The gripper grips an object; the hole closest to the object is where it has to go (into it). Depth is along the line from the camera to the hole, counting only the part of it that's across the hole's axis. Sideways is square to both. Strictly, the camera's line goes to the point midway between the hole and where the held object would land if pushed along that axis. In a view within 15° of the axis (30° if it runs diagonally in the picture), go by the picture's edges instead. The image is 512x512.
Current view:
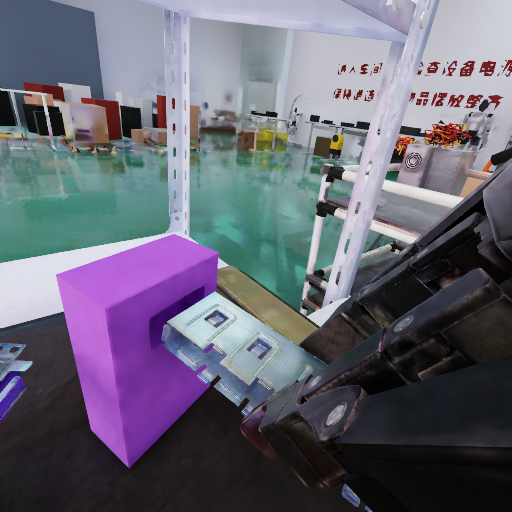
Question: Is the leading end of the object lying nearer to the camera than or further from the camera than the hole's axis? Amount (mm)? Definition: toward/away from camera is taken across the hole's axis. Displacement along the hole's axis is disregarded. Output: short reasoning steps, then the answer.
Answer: Leading end at (188,315), hole at (179,315)
Gap along the axis ≈ 6.0 mm
Pushed straight in, it lands at (179,309)
Its miss has a component of 3.4 px nearer to the camera
Scale that way ≈ 1.19 px/mm
Offset = 3.4 / 1.19 = 2.9 mm
So: Nearer, 2.9 mm
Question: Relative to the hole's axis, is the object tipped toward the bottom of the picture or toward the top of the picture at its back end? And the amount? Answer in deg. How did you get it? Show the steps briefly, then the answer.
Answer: Leading end at (188,315)
50 mm back along its center line: (276,383)
If it were straight, that would be at (281,368)
The difference has a component of 15.6 px toward the bottom of the picture
At about 2.64 px/mm, that's 15.6 / 2.64 = 5.9 mm
Its back end leans asin(5.9 / 50) = 7° that way, so its leading end points toward the top of the picture
So: Down, 7°
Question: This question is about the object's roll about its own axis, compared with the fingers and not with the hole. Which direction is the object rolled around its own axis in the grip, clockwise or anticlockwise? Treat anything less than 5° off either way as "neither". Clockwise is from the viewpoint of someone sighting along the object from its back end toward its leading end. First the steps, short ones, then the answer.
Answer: Across its leading end, its midline runs from (161,332) to (210,300)
Square in the fingers, that would run from (161,334) to (210,299)
So it's rolled about 3° clockwise
So: neither
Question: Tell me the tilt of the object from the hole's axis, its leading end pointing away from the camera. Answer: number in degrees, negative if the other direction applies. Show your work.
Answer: If it were straight, the object would be seen about 57° from end-on
It's seen about 65° from end-on
Its back end leans 65 - 57 = 8° further from the camera, so its leading end points nearer to the camera
So: -8
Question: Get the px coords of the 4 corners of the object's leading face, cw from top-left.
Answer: (163,320), (213,289), (207,311), (159,344)
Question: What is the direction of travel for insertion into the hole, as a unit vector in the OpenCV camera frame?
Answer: [-0.83, -0.33, 0.44]
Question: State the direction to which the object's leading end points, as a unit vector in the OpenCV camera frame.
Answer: [-0.80, -0.49, 0.35]
